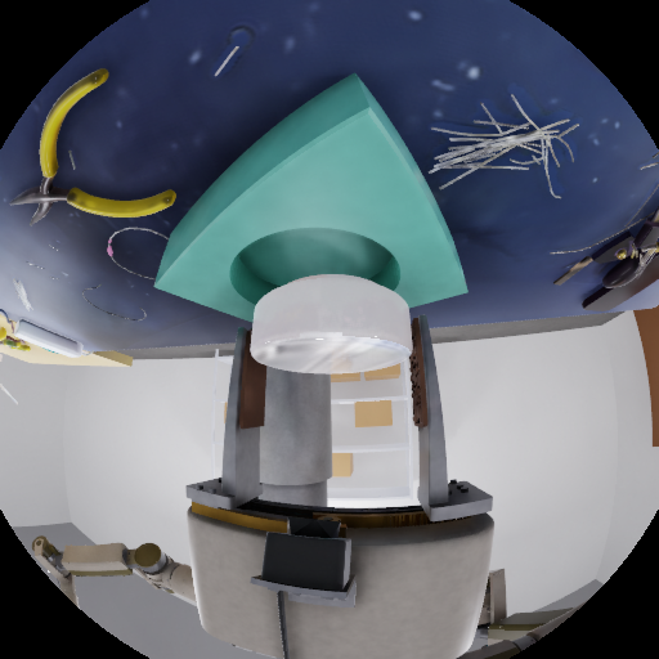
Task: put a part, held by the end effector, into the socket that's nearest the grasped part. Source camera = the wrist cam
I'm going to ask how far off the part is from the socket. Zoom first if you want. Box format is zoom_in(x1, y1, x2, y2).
zoom_in(220, 130, 540, 450)
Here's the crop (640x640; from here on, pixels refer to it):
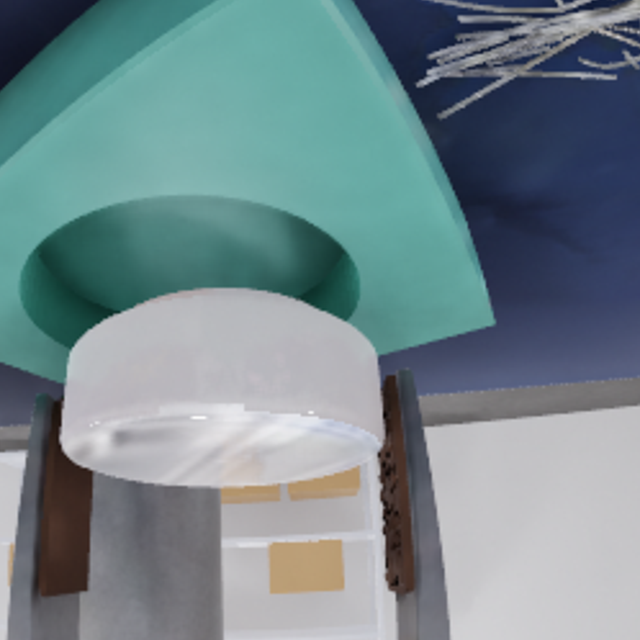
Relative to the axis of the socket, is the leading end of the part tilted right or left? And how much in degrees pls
right, 1°
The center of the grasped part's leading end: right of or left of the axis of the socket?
right
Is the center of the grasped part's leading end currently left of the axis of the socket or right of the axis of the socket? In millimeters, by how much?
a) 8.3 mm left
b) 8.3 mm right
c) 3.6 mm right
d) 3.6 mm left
b
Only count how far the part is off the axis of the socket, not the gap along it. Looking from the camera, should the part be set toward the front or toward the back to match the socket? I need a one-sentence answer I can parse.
It should be set toward the front.
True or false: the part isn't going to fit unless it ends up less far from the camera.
True
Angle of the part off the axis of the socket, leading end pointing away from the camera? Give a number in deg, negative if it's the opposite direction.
1
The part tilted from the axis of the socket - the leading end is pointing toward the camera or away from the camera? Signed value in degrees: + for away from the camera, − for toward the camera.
1
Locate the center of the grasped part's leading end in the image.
[223, 349]
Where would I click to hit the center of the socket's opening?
[189, 308]
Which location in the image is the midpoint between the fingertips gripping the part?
[222, 404]
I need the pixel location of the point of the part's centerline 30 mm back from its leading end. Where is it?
[223, 461]
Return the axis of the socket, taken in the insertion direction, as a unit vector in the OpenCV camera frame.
[-0.02, -0.94, 0.33]
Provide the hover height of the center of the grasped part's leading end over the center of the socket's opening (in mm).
3.1 mm
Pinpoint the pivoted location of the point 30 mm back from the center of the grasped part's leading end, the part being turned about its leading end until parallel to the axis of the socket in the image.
[225, 462]
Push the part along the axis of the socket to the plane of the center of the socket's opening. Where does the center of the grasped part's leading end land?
[222, 339]
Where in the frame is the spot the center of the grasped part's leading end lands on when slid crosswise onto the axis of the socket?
[189, 320]
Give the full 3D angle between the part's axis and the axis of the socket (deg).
1°
